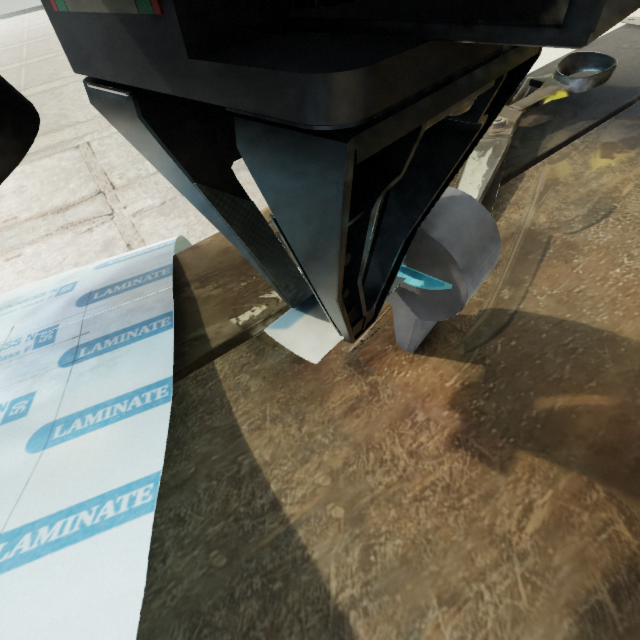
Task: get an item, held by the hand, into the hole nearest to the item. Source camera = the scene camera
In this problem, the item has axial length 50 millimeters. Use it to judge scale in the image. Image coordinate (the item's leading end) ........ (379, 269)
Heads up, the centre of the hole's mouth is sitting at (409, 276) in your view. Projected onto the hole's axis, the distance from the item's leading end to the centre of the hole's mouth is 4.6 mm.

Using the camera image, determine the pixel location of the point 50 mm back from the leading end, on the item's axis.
(288, 348)
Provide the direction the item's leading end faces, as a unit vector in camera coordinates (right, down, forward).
[0.65, -0.56, 0.51]
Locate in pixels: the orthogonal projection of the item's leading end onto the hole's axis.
(402, 283)
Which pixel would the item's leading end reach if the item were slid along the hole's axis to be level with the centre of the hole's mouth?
(386, 262)
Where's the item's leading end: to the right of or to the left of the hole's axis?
Left
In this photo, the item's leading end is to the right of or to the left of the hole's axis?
Left
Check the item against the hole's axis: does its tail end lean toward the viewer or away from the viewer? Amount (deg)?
Toward, 5°
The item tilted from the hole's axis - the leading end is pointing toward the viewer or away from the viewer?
Away
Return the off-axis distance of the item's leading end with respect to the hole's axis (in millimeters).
10.3 mm
